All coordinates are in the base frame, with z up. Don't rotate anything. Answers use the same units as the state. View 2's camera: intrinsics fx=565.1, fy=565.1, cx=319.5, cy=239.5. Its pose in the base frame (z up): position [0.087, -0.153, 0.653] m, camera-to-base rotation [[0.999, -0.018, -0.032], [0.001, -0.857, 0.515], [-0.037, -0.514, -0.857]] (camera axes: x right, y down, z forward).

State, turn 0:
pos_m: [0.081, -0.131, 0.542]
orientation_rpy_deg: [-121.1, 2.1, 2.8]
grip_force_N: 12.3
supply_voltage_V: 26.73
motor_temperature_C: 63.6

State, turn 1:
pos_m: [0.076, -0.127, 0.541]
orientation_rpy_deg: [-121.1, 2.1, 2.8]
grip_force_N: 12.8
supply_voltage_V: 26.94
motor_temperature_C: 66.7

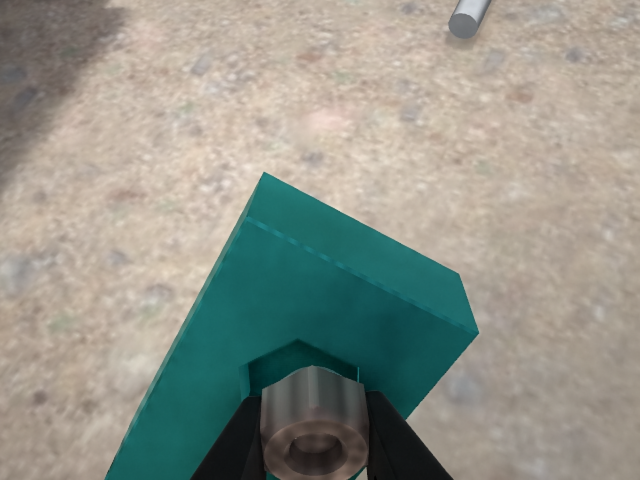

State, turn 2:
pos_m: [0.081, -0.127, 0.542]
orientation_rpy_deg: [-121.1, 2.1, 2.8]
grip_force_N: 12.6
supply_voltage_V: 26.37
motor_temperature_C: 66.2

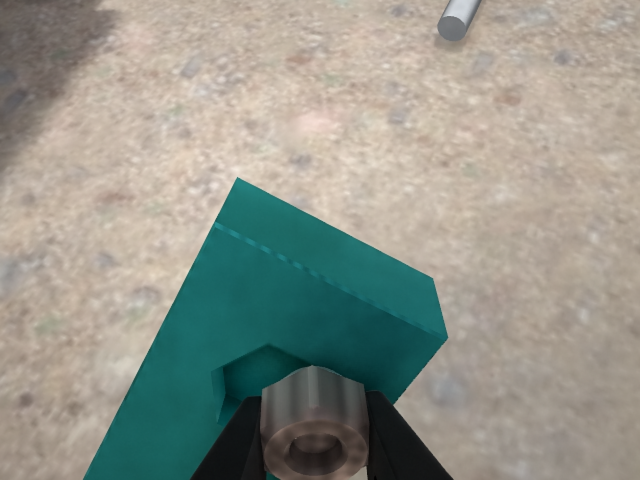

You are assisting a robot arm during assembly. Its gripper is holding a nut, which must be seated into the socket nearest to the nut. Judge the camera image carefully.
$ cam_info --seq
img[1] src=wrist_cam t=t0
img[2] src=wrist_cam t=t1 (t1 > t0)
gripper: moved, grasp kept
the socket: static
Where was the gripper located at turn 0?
[0.081, -0.131, 0.542]
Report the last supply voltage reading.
26.37 V
